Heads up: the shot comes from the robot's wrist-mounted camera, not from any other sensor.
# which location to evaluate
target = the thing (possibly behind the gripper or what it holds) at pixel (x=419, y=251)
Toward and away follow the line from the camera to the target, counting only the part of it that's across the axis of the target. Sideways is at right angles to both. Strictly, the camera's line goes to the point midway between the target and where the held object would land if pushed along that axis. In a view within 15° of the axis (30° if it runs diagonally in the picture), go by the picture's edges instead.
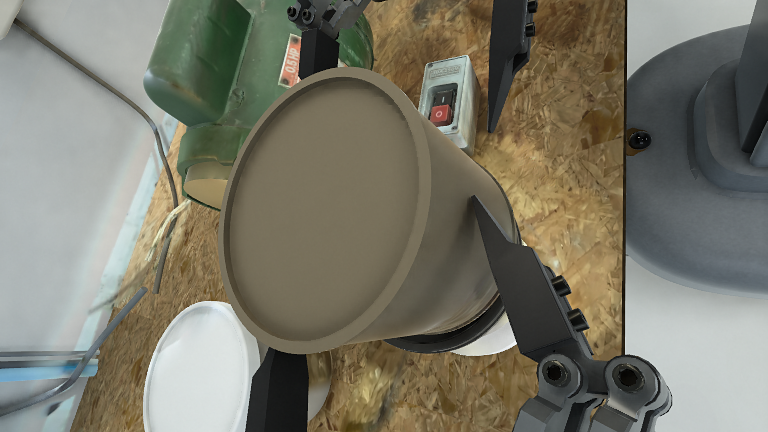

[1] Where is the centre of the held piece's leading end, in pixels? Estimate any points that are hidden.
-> [422, 239]
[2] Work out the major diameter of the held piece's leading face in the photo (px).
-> 183 px
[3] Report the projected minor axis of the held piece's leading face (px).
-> 162 px
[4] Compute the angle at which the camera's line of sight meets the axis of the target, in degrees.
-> 26°
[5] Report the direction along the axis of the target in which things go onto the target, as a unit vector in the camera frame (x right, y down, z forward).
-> [0.48, 0.30, 0.83]
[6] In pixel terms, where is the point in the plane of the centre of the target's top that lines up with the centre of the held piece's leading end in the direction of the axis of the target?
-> [433, 246]
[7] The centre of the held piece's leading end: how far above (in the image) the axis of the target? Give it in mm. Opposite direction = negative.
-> 7.6
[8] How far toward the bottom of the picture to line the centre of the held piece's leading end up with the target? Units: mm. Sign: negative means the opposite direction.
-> 7.6
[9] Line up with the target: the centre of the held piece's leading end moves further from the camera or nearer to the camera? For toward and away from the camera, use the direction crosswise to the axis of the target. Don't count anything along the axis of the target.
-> further
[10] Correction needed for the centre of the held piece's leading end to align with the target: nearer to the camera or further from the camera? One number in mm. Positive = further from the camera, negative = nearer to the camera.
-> 6.4
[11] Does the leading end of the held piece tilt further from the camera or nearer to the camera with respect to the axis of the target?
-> nearer
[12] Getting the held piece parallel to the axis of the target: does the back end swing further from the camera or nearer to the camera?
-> nearer
